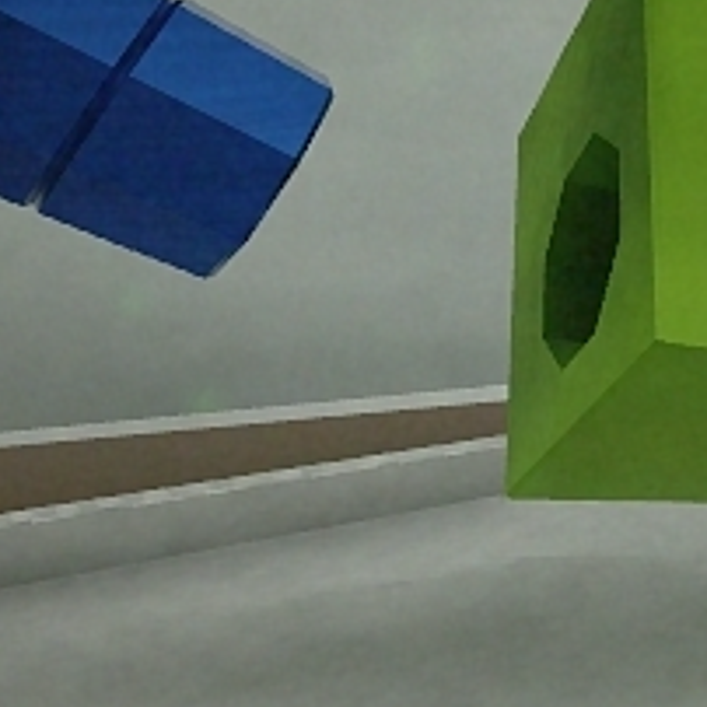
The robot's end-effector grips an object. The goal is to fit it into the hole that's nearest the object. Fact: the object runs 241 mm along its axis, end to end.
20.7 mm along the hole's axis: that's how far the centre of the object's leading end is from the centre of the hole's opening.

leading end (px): (274, 176)
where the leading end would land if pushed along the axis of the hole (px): (565, 232)
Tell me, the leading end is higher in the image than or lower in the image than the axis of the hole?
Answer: higher
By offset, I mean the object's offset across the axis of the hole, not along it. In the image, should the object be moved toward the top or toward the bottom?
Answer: Bottom
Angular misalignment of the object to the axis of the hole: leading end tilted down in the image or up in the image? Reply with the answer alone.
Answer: down
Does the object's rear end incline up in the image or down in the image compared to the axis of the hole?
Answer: up
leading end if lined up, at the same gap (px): (272, 194)
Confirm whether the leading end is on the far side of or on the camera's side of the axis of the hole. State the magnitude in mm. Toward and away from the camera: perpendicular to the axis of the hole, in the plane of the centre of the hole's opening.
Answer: far side, 4.9 mm
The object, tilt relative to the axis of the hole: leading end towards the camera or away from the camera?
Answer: away
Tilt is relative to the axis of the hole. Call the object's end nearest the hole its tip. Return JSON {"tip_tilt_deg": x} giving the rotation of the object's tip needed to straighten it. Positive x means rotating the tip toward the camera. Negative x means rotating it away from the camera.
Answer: {"tip_tilt_deg": 5}
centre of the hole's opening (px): (578, 249)
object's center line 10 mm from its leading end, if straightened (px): (91, 141)
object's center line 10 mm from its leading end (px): (108, 97)
